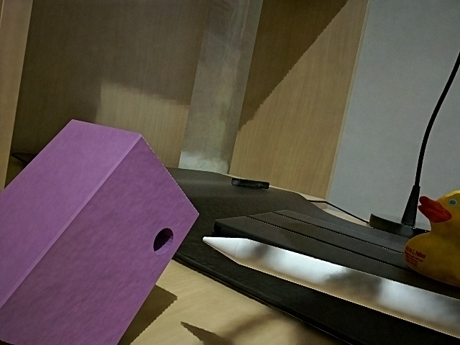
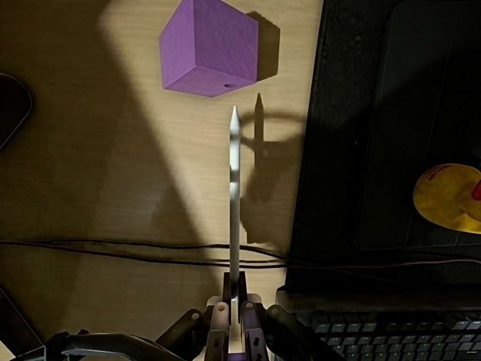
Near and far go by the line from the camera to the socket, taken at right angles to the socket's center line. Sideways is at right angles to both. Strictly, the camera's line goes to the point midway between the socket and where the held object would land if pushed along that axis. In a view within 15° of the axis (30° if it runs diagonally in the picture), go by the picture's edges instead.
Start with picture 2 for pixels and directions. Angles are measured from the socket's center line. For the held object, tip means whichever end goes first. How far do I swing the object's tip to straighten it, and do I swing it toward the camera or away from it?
4°, toward the camera
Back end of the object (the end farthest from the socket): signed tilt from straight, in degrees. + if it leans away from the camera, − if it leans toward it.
-4°
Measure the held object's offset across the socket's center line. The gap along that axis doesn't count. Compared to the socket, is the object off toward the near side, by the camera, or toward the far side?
Toward the near side, 6 mm.
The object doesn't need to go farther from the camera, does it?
Yes, it does.
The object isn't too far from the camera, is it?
No, it isn't.
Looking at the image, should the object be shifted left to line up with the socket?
Yes
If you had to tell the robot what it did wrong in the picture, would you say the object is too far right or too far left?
I'd say it's too far right.
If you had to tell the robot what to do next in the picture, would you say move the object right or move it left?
I'd say move it left.
